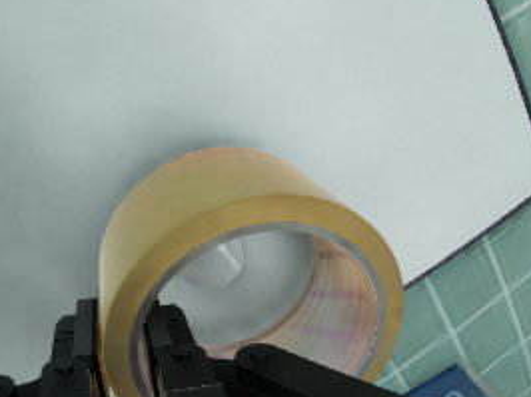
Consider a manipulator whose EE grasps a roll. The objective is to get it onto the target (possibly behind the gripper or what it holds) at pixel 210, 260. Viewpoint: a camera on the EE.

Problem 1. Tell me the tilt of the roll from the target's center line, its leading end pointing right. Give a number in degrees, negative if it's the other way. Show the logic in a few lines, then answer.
Leading end at (222, 265)
50 mm back along its center line: (259, 335)
If it were straight, that would be at (244, 336)
The difference has a component of 14.7 px right
At about 3.28 px/mm, that's 14.7 / 3.28 = 4.5 mm
Its rear end leans asin(4.5 / 50) = 5° that way, so its leading end points left
Answer: -5

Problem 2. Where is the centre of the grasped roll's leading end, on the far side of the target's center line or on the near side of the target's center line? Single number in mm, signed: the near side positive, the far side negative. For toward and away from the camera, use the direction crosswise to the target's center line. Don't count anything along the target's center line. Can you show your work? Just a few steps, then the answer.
Leading end at (222, 265), target at (210, 260)
Gap along the axis ≈ 8.1 mm
Pushed straight on, it lands at (220, 256)
Its miss has a component of 1.0 px to the near side
Scale that way ≈ 2.22 px/mm
Offset = 1.0 / 2.22 = 0.5 mm
Answer: 0.5

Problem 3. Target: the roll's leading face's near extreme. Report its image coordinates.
(192, 150)

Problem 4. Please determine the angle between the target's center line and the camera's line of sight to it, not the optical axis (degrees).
26°

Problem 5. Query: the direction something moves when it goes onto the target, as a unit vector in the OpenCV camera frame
[-0.18, -0.23, 0.96]

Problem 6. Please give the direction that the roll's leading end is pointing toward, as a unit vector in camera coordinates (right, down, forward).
[-0.27, -0.23, 0.93]
